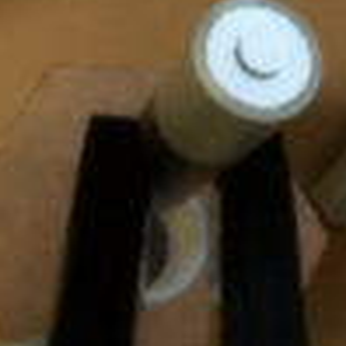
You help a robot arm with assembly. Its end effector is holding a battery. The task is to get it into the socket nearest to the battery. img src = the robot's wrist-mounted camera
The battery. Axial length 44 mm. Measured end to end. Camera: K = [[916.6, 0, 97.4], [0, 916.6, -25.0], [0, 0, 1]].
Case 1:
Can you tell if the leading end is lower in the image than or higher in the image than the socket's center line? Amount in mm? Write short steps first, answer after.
Leading end at [155, 169], socket at [141, 231]
Gap along the axis ≈ 17.7 mm
Pushed straight in, it lands at [133, 189]
Its miss has a component of 42.0 px toward the top of the picture
Scale that way ≈ 7.45 px/mm
Offset = 42.0 / 7.45 = 5.6 mm
Final answer: 5.6 mm higher
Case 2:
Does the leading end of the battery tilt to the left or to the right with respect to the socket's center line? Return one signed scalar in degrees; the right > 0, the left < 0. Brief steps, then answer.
Leading end at [155, 169]
30 mm back along its center line: [218, 101]
If it were straight, that would be at [212, 116]
The difference has a component of 7.6 px to the right
At about 10.8 px/mm, that's 7.6 / 10.8 = 0.7 mm
Its tail end leans asin(0.7 / 30) = 1° that way, so its leading end points to the left
Final answer: -1
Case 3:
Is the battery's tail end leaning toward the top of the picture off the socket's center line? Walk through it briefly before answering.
Leading end at [155, 169]
30 mm back along its center line: [218, 101]
If it were straight, that would be at [212, 116]
The difference has a component of 15.6 px toward the top of the picture
At about 10.88 px/mm, that's 15.6 / 10.88 = 1.4 mm
Its tail end leans asin(1.4 / 30) = 3° that way, so its leading end points toward the bottom of the picture
Final answer: Yes
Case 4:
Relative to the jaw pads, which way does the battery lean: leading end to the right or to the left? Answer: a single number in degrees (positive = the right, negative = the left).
-10
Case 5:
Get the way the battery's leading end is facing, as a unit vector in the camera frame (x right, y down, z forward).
[-0.14, 0.40, 0.91]
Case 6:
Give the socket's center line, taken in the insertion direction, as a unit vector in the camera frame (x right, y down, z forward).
[-0.11, 0.35, 0.93]
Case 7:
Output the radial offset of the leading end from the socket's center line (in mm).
5.7
